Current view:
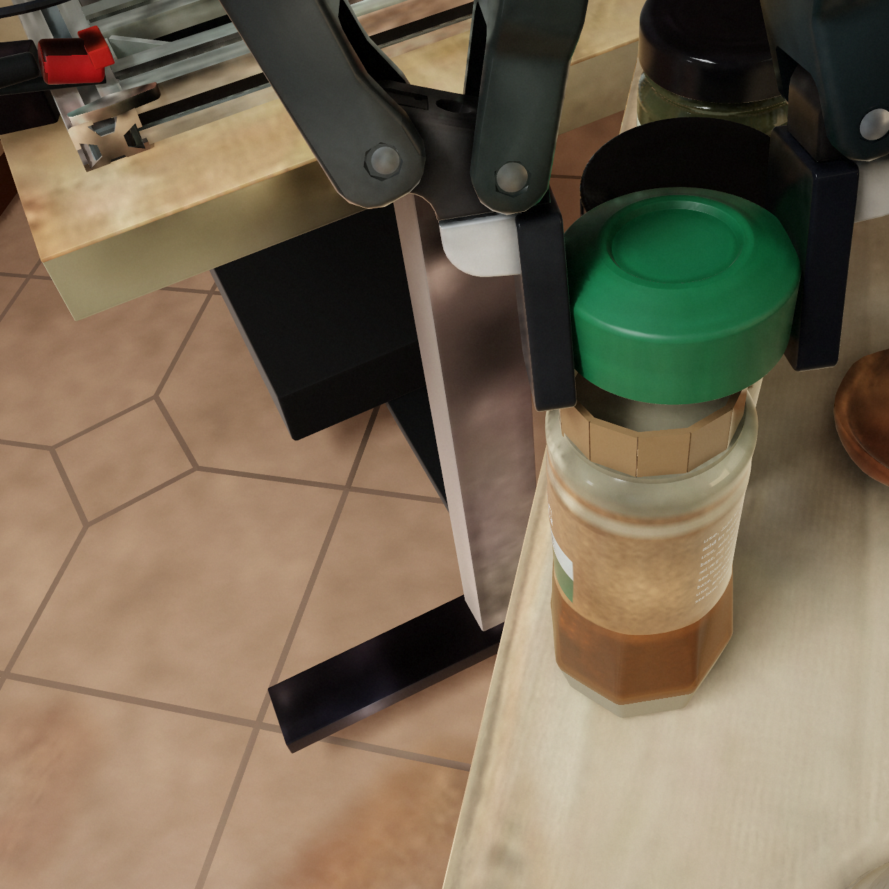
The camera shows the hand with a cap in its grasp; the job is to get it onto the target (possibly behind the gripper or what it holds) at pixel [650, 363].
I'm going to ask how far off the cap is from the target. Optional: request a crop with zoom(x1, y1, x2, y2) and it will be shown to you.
zoom(439, 220, 889, 670)
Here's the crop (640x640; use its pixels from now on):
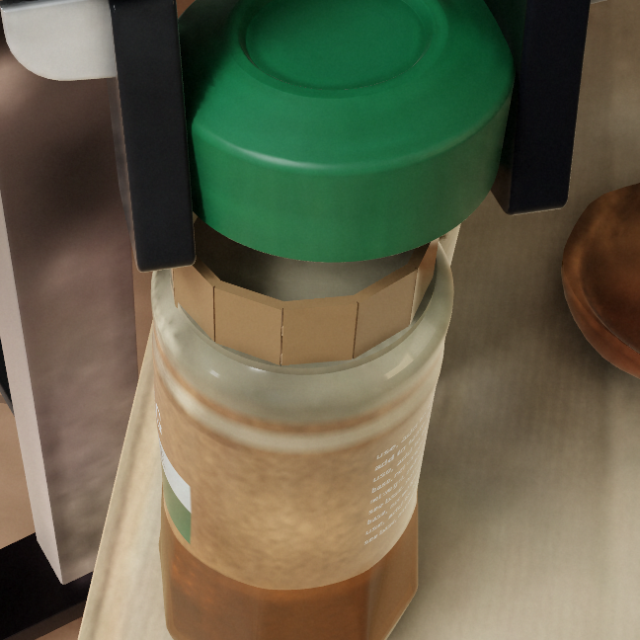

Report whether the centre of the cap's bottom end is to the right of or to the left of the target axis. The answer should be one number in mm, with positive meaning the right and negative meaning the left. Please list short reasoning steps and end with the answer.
Leading end at (330, 148), target at (300, 204)
Gap along the axis ≈ 8.0 mm
Pushed straight on, it lands at (327, 191)
Its miss has a component of 26.2 px to the right
Scale that way ≈ 7.86 px/mm
Offset = 26.2 / 7.86 = 3.3 mm
Answer: 3.3

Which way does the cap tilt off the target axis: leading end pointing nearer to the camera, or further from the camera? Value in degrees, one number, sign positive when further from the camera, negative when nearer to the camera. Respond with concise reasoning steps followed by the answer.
If it were straight, the cap would be seen about 45° from end-on
It's seen about 49° from end-on
Its top leans 49 - 45 = 4° further from the camera, so its leading end points nearer to the camera
Answer: -4

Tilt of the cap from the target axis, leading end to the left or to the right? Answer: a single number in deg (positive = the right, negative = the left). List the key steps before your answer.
Leading end at (330, 148)
10 mm back along its center line: (332, 85)
If it were straight, that would be at (334, 89)
The difference has a component of 1.7 px to the left
At about 8.48 px/mm, that's 1.7 / 8.48 = 0.2 mm
Its top leans asin(0.2 / 10) = 1° that way, so its leading end points to the right
Answer: 1

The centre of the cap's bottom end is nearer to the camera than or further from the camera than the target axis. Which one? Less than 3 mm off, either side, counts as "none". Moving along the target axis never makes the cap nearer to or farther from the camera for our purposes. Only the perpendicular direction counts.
none

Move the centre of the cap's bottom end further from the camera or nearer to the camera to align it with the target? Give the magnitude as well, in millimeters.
nearer, 2.4 mm

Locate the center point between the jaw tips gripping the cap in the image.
(332, 209)

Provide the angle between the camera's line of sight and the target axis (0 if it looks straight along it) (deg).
42°

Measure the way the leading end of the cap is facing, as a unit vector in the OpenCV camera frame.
[0.13, 0.67, 0.73]

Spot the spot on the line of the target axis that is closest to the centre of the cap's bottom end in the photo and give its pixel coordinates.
(302, 160)
